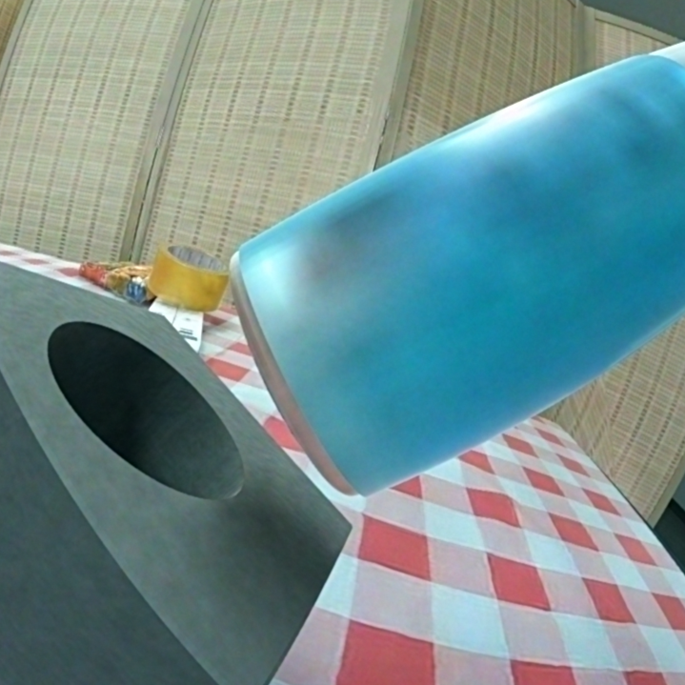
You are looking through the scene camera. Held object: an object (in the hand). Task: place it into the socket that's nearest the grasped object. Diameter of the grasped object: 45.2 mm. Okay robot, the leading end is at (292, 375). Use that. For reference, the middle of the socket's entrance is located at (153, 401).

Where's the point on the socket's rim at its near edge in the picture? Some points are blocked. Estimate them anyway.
(98, 439)
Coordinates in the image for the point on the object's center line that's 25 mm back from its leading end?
(428, 306)
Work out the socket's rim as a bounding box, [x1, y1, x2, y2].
[47, 321, 244, 500]
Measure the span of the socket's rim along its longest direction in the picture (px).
245
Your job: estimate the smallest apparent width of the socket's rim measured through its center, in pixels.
102
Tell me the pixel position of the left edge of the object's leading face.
(229, 261)
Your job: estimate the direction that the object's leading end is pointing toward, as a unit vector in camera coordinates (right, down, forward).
[-0.84, 0.44, 0.30]
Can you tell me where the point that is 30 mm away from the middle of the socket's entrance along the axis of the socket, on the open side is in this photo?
(261, 281)
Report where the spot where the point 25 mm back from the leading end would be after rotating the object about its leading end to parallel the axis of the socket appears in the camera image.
(396, 265)
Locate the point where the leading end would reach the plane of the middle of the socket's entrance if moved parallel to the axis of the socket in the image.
(205, 464)
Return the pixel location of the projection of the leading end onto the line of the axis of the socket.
(231, 313)
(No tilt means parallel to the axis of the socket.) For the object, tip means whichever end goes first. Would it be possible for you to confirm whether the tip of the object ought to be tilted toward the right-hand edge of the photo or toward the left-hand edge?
It ought to be tilted toward the right-hand edge.
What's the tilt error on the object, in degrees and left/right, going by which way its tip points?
19° left
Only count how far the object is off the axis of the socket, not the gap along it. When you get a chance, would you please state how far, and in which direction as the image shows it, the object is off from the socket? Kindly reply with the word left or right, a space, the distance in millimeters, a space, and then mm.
right 15 mm
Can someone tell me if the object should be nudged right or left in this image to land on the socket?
It should be nudged left.
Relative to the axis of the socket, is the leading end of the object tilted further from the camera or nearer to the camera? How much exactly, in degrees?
6 deg further
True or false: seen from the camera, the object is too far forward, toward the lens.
True
